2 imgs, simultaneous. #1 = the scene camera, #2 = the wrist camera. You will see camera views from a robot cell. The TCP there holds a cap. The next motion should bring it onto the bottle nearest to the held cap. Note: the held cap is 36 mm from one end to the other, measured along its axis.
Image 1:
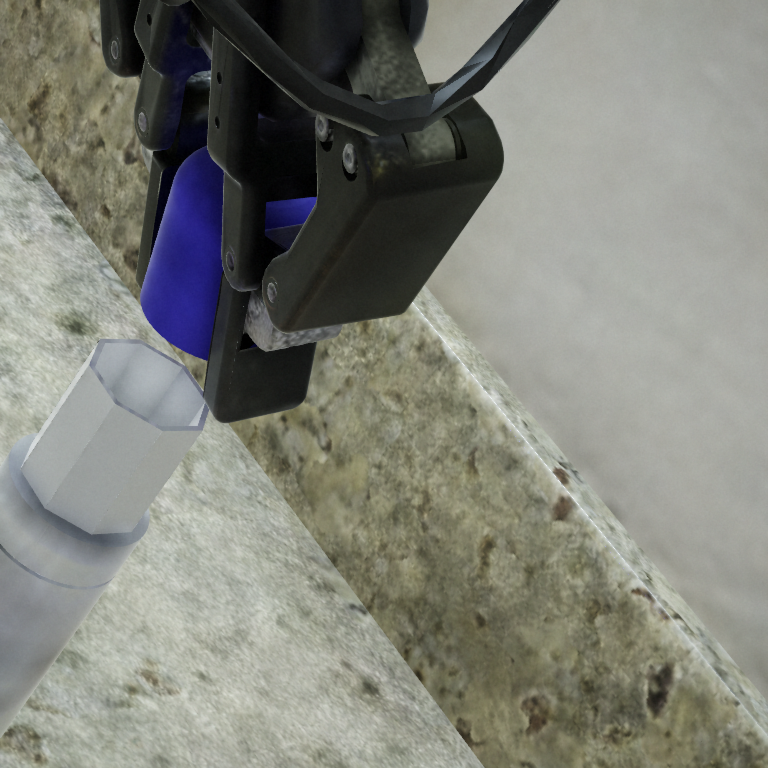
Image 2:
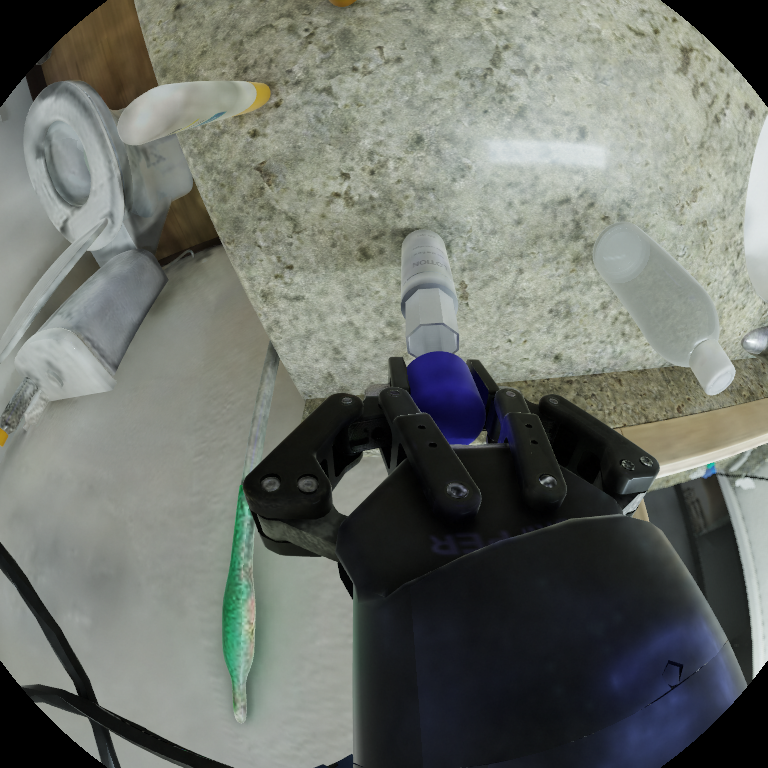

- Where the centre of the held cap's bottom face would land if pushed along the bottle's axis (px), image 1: (174, 383)
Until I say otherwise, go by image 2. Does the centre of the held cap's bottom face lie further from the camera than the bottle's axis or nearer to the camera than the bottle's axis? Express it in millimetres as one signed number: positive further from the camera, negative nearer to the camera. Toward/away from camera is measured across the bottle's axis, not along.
7.1
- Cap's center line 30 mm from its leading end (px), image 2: (446, 421)
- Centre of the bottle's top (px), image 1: (151, 384)
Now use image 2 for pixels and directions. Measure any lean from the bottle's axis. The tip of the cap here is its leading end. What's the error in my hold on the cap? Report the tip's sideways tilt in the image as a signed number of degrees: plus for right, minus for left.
-6°
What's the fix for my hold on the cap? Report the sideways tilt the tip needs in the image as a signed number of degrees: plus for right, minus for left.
6°
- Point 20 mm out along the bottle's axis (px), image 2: (435, 371)
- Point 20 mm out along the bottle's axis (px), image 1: (196, 317)
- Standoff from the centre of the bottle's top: 21.4 mm
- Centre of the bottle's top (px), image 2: (432, 343)
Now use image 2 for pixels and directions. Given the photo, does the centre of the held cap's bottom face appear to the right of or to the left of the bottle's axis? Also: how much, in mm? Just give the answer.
Right, 0.1 mm
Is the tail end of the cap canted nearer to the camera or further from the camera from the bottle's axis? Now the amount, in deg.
Nearer, 15°
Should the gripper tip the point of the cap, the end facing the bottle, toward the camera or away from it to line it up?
Toward the camera
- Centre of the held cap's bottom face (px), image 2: (436, 382)
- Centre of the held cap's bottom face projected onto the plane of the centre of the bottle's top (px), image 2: (433, 353)
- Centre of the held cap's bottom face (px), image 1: (222, 312)
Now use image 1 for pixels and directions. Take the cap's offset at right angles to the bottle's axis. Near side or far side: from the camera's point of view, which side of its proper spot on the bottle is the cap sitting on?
Far side
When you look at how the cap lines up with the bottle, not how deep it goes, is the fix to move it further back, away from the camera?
No
